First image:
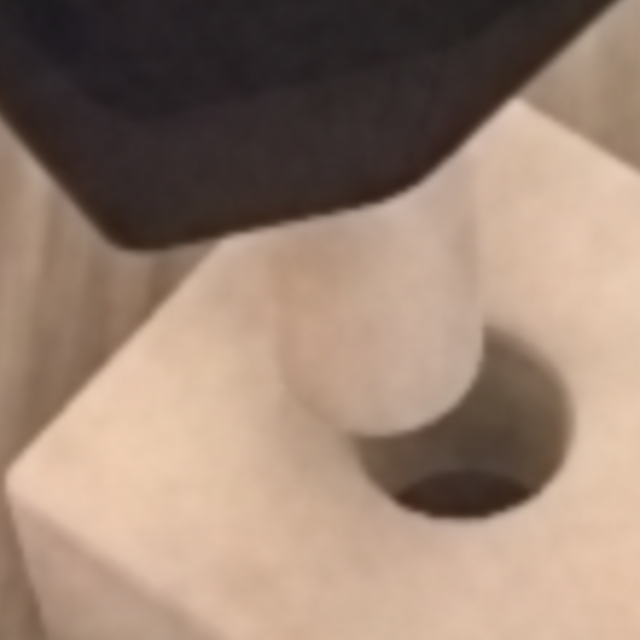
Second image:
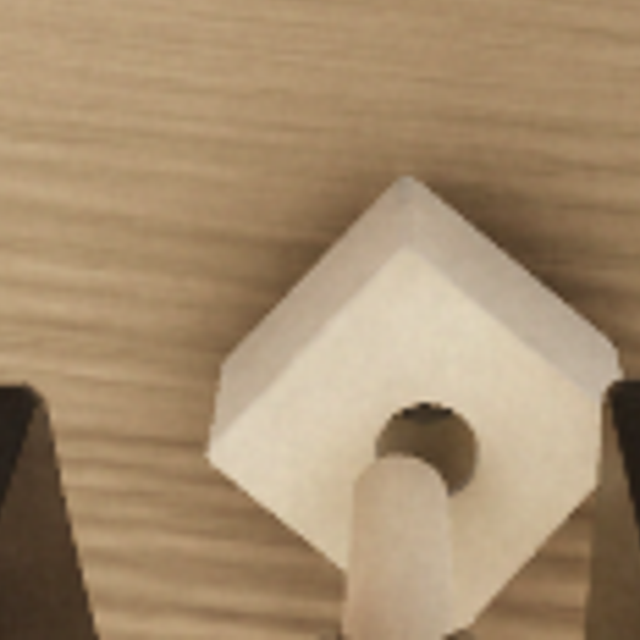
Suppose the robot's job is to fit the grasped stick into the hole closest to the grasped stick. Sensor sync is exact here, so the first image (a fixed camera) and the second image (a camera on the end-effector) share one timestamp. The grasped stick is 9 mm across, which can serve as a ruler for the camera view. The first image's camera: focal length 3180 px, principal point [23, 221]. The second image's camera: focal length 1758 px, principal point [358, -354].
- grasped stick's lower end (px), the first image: [378, 349]
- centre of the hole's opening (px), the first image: [460, 417]
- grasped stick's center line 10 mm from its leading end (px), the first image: [368, 219]
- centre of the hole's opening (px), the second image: [427, 454]
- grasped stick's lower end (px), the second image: [399, 498]
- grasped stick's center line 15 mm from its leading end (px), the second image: [398, 604]
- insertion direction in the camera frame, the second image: [0.02, -0.13, 0.99]
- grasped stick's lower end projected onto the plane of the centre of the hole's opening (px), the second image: [399, 487]
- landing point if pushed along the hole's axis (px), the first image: [379, 370]

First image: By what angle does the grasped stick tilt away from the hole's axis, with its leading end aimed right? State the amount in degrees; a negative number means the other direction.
0

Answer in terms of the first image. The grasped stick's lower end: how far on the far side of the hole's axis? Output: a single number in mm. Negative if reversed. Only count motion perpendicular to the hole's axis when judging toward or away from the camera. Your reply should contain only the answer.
+2.6

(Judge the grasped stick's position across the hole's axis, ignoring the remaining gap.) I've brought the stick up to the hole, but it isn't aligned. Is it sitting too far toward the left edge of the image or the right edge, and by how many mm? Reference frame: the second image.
The left edge, 2.7 mm

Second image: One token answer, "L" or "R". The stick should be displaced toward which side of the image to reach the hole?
R
